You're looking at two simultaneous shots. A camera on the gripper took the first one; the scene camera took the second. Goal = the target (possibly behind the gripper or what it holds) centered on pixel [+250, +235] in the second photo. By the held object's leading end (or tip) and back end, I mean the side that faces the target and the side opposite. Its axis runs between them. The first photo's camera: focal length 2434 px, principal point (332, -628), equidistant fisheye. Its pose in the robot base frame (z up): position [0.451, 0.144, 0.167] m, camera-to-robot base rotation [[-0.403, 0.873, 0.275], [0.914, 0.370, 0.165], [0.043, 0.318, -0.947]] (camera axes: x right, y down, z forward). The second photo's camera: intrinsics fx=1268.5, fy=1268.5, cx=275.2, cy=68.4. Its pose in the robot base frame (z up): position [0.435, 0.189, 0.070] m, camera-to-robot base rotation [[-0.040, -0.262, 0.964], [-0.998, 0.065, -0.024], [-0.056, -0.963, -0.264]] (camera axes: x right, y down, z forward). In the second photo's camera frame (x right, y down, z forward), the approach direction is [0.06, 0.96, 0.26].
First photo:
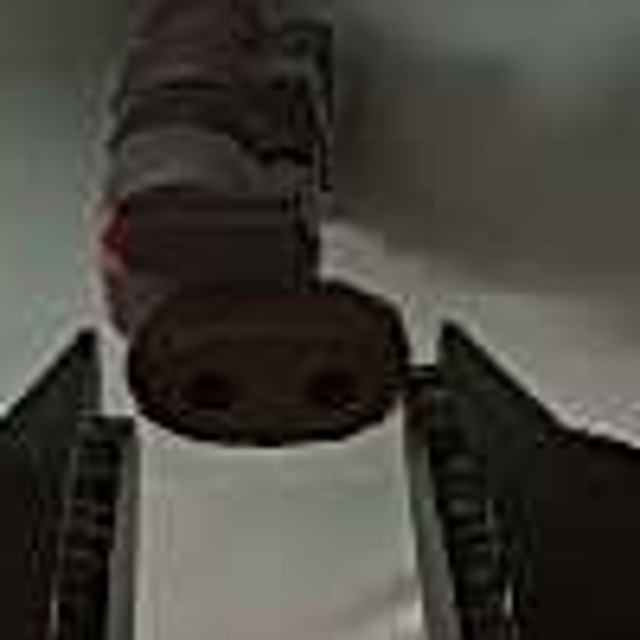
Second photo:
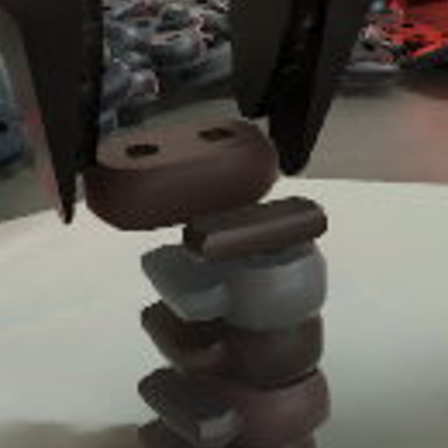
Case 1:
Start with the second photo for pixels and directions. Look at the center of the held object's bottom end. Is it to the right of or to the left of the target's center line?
left
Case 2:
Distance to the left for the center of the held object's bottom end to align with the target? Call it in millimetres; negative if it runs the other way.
-7
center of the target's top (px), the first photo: (180, 274)
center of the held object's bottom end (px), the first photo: (267, 332)
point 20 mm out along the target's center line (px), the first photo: (178, 444)
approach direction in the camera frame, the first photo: [-0.04, -0.32, 0.95]
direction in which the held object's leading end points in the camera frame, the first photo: [-0.06, -0.31, 0.95]
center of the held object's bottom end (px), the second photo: (184, 202)
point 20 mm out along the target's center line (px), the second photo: (239, 65)
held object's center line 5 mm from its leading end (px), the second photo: (180, 161)
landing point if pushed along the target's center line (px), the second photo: (187, 241)
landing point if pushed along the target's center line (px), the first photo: (266, 295)
